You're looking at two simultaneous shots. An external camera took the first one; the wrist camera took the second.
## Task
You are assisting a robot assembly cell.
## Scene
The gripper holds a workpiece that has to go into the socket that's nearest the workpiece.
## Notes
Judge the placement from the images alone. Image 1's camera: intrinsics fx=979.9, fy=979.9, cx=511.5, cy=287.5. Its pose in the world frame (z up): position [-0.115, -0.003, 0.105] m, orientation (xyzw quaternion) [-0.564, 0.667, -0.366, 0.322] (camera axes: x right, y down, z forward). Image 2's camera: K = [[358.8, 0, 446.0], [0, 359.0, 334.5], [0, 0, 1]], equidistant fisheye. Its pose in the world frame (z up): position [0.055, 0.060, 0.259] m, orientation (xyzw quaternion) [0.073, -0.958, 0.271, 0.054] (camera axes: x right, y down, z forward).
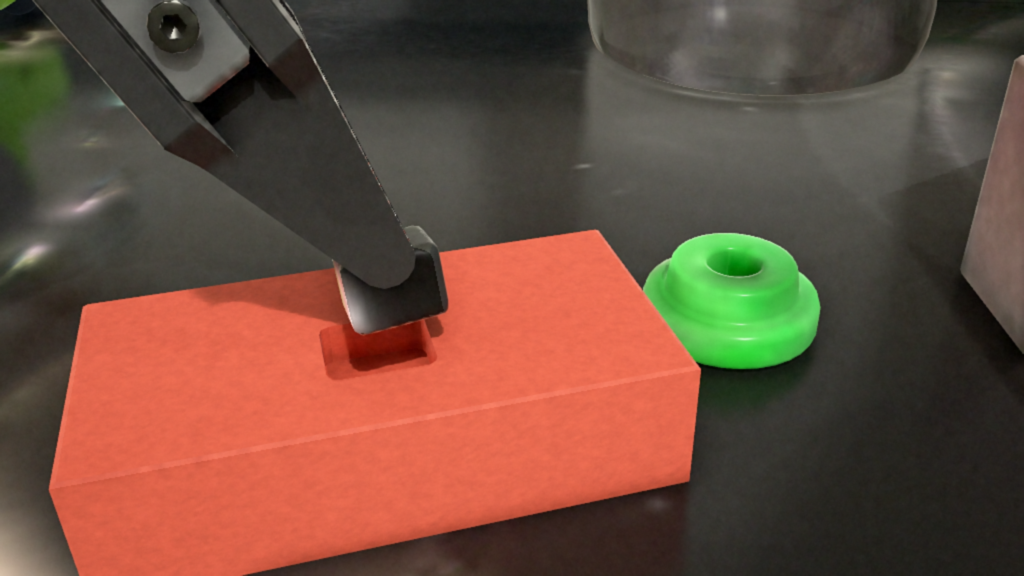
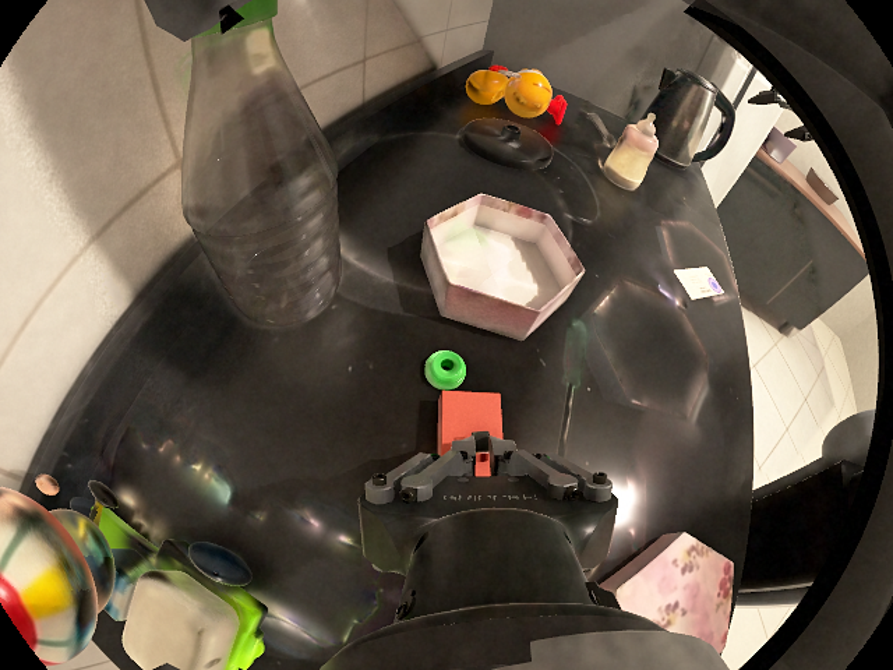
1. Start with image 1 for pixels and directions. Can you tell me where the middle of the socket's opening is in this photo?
(377, 345)

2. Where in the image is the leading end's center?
(397, 313)

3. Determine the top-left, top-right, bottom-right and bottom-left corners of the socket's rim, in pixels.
(317, 328), (421, 311), (439, 362), (327, 382)

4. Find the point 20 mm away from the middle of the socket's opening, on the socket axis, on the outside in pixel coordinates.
(364, 225)

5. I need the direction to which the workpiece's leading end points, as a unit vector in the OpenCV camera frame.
[0.16, 0.92, 0.37]

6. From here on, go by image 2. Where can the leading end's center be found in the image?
(480, 443)

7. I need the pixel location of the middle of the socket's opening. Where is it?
(477, 450)

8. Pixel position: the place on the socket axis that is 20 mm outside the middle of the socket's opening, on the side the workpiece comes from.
(484, 443)

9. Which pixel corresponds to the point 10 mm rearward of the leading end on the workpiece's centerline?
(481, 441)

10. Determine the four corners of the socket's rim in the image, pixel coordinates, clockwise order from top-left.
(467, 439), (487, 439), (488, 461), (468, 461)

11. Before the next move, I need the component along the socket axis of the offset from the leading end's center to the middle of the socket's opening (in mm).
5.3 mm

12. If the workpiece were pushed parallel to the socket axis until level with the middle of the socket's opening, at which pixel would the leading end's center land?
(478, 445)

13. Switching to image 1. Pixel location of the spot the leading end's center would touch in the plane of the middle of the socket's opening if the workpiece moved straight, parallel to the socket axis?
(400, 343)

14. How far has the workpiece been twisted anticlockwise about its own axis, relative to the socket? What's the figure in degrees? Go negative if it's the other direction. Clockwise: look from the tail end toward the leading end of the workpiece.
3.2

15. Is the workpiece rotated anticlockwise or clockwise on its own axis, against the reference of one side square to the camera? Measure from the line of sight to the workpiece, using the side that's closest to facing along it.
anticlockwise

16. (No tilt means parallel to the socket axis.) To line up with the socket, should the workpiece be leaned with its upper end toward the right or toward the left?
Its upper end should be leaned toward the right.

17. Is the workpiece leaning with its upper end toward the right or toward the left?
Its upper end is leaning toward the left.

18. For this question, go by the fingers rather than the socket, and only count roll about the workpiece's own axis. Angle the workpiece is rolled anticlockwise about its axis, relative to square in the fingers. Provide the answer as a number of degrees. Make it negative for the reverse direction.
4.7

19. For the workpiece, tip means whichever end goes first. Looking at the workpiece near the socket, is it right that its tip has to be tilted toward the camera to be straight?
No

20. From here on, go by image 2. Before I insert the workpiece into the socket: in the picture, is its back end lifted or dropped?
Dropped

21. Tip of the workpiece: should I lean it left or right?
Left.

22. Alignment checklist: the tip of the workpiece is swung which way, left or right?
right
